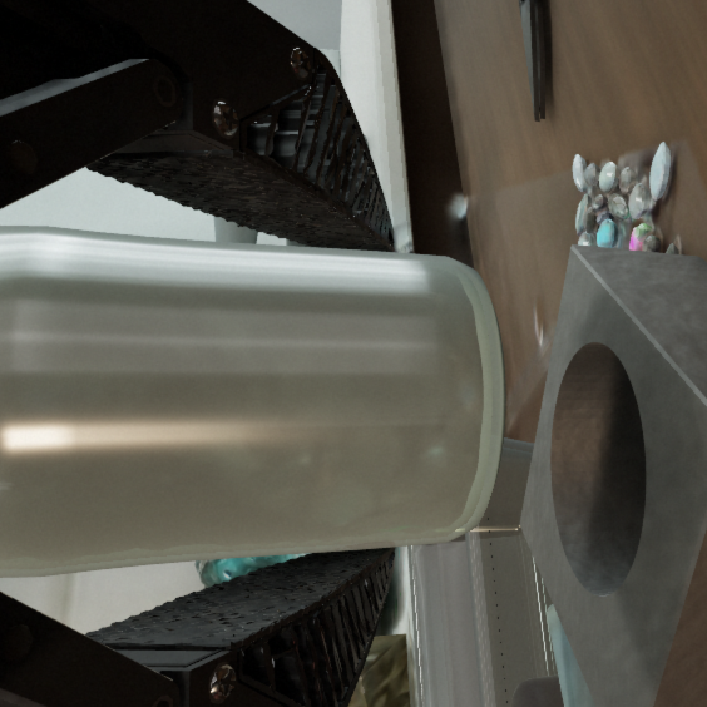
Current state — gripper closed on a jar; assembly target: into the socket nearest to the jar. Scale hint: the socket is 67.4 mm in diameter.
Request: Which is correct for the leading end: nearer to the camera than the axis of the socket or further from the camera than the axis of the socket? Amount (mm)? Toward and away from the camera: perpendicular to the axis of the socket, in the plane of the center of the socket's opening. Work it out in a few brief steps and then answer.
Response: Leading end at [471, 398], socket at [592, 467]
Gap along the axis ≈ 34.0 mm
Pushed straight in, it lands at [603, 398]
Its miss has a component of 12.6 px nearer to the camera
Scale that way ≈ 1.43 px/mm
Offset = 12.6 / 1.43 = 8.8 mm
=> 8.8 mm nearer

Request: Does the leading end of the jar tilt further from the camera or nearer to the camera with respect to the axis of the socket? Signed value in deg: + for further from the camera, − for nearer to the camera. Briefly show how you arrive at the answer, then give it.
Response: If it were straight, the jar would be seen about 76° from end-on
It's seen about 75° from end-on
Its back end leans 76 - 75 = 1° nearer to the camera, so its leading end points further from the camera
=> 1

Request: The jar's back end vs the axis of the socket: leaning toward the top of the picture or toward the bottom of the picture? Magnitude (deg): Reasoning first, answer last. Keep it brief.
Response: Leading end at [471, 398]
50 mm back along its center line: [229, 399]
If it were straight, that would be at [229, 399]
The difference has a component of 0.1 px toward the bottom of the picture
At about 4.79 px/mm, that's 0.1 / 4.79 = 0.0 mm
Its back end leans asin(0.0 / 50) = 0° that way
=> 0 degrees
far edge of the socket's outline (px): [550, 464]
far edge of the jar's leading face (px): [441, 404]
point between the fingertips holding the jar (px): [389, 398]
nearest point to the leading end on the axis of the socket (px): [463, 473]
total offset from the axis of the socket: 20.2 mm
